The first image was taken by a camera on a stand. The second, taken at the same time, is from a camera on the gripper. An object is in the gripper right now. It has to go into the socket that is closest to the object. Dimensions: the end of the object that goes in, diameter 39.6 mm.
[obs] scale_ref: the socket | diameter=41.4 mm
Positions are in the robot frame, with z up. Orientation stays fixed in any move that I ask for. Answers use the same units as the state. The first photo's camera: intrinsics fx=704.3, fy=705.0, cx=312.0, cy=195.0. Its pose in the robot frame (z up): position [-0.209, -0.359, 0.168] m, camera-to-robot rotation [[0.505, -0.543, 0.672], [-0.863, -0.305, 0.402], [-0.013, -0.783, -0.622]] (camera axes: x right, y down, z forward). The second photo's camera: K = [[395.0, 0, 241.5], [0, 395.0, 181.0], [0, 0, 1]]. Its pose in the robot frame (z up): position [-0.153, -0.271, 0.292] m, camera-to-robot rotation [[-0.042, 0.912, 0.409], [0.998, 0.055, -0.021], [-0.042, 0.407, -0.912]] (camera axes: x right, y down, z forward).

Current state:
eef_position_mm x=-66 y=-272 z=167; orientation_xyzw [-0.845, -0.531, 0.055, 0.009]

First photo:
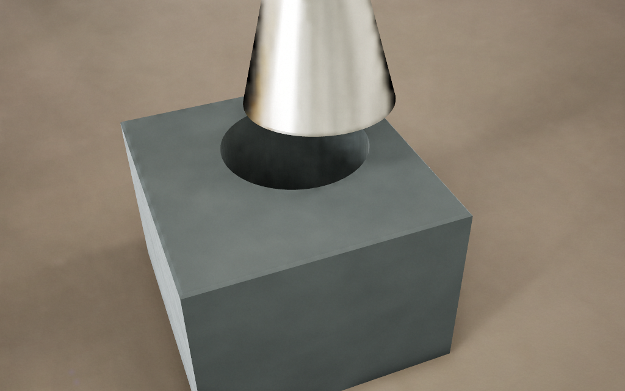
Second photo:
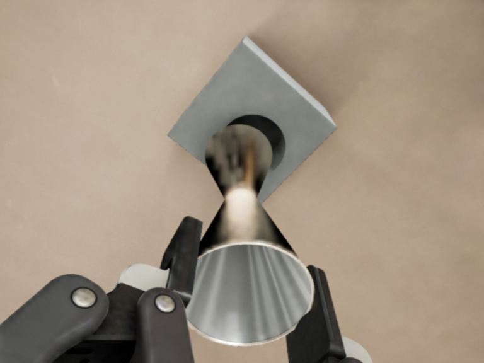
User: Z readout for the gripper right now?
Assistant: 167 mm

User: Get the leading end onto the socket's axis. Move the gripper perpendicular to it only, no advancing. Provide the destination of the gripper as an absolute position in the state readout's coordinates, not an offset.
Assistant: x=-67 y=-264 z=167

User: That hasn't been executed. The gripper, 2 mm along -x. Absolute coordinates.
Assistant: x=-68 y=-272 z=167
